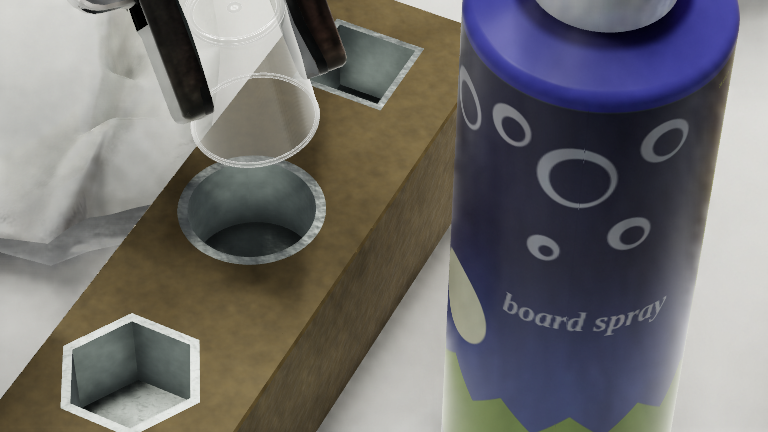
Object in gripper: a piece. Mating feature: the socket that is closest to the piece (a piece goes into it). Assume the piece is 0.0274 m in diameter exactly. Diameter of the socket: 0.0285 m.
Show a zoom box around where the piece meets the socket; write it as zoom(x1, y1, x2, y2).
zoom(20, 0, 420, 400)
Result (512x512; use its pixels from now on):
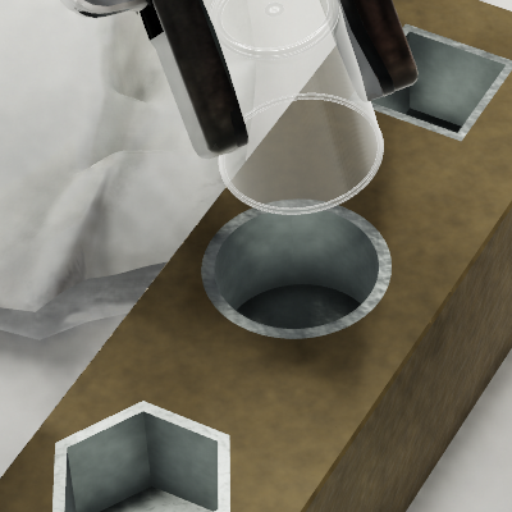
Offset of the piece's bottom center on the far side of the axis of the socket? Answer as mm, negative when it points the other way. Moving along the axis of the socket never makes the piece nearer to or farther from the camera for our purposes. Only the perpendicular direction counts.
-2.4
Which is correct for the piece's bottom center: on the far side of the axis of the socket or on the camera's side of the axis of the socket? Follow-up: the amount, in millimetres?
2.4 mm to the camera's side
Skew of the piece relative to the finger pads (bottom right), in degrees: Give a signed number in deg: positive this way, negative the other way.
0.2
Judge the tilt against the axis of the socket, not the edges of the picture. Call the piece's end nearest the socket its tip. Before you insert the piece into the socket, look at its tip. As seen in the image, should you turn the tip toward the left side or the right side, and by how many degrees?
The left side, 5.6 degrees
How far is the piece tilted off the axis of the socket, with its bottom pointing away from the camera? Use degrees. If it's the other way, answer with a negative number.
0.2
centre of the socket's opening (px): [296, 267]
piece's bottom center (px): [301, 154]
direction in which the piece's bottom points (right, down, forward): [0.09, 0.67, 0.74]
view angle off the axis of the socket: 42.8 degrees
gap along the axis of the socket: 29.9 mm
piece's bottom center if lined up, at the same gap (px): [290, 145]
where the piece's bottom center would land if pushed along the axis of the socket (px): [307, 277]
